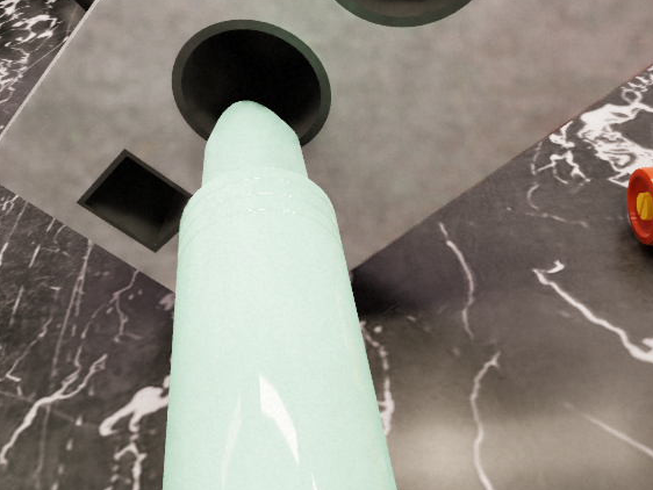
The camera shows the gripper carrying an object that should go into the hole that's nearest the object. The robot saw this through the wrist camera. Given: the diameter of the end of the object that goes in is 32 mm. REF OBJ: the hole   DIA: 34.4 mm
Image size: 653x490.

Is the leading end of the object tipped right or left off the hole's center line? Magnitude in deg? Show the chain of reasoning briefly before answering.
Leading end at (250, 126)
50 mm back along its center line: (262, 277)
If it were straight, that would be at (204, 275)
The difference has a component of 55.9 px right
At about 5.27 px/mm, that's 55.9 / 5.27 = 10.6 mm
Its tail end leans asin(10.6 / 50) = 12° that way, so its leading end points left
=> left, 12°

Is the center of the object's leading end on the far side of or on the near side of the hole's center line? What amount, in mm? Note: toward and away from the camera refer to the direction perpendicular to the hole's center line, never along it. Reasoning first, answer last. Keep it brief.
Leading end at (250, 126), hole at (250, 93)
Gap along the axis ≈ 2.5 mm
Pushed straight in, it lands at (252, 120)
Its miss has a component of 24.9 px to the far side
Scale that way ≈ 3.33 px/mm
Offset = 24.9 / 3.33 = 7.5 mm
=> far side, 7.5 mm
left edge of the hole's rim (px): (182, 71)
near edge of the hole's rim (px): (269, 33)
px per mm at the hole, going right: 4.1
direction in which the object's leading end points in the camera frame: [-0.09, -0.63, 0.77]
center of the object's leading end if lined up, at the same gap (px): (248, 99)
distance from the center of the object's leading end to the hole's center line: 7.9 mm
